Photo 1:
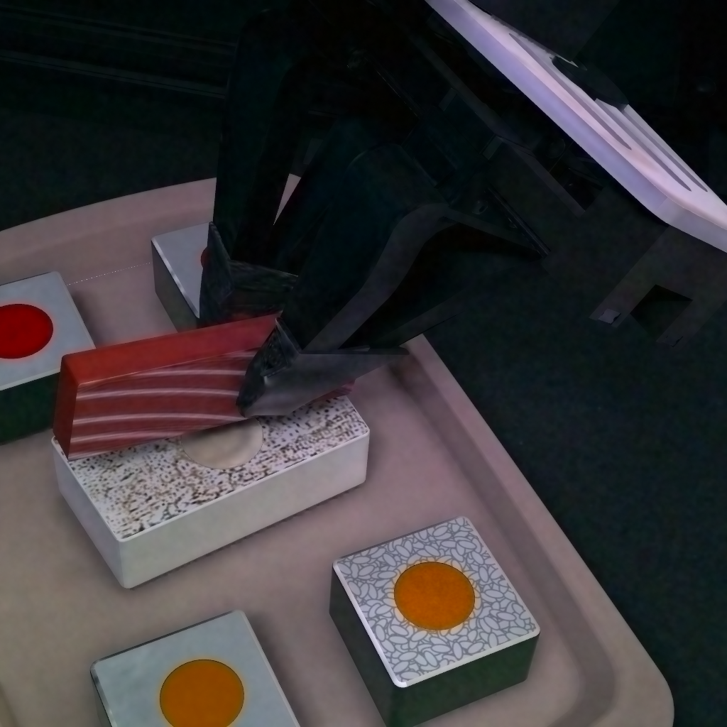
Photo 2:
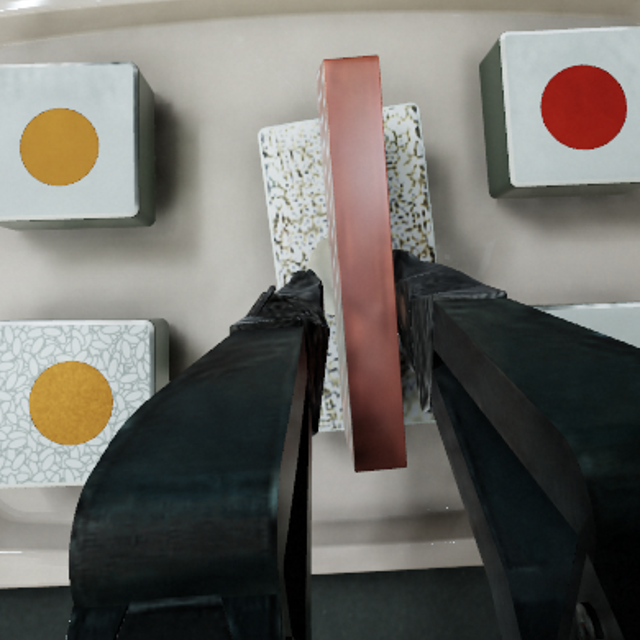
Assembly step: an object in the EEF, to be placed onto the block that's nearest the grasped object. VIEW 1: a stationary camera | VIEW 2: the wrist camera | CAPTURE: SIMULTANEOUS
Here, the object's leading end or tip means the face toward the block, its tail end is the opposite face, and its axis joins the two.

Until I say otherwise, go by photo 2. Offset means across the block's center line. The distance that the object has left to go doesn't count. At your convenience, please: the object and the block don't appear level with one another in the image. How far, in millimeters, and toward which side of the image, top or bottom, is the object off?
Toward the top, 1.9 mm
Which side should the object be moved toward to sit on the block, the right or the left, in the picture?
right
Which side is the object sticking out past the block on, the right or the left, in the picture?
left
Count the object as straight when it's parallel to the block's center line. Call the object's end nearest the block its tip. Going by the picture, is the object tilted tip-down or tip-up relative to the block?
tip-up
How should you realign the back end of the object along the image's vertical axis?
Tilt it up
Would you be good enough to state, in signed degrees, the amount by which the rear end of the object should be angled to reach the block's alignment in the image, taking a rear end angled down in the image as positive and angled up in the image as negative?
-11°
